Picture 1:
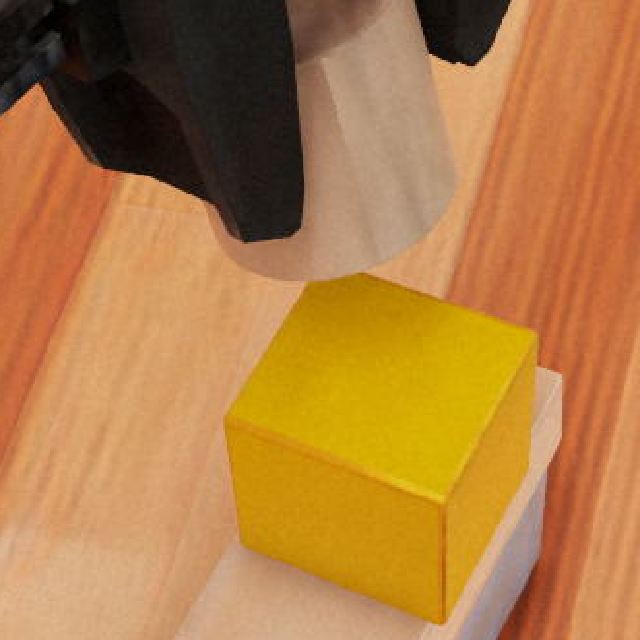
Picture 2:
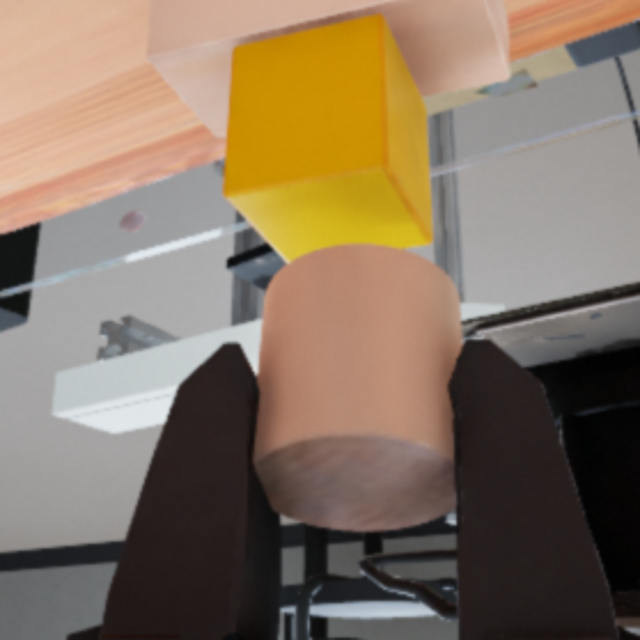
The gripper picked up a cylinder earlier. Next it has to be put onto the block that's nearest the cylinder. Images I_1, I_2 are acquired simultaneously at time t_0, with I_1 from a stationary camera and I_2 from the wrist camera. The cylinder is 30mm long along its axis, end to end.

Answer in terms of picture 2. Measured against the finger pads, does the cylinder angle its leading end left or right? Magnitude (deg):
0°
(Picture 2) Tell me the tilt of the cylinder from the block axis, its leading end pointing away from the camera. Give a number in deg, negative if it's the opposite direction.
14
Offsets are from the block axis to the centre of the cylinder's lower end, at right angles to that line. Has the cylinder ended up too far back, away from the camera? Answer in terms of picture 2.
No
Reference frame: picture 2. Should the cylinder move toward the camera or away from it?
away
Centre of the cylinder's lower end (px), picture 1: [334, 198]
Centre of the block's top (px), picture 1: [381, 373]
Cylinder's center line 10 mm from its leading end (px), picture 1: [314, 134]
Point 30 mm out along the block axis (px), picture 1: [377, 211]
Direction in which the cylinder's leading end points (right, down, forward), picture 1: [0.32, 0.70, 0.64]
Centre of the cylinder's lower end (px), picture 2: [361, 303]
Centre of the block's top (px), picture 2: [332, 222]
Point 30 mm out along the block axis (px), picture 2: [333, 392]
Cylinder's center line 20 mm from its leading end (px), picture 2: [359, 420]
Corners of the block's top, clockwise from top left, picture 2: [219, 196], [388, 166], [435, 245], [287, 267]
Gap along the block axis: 20 mm
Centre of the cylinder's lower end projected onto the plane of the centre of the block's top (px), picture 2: [360, 189]
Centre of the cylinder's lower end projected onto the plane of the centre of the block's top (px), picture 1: [339, 302]
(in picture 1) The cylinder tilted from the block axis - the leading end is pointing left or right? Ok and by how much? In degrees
11° right
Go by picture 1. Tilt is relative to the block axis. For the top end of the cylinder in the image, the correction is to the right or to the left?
right
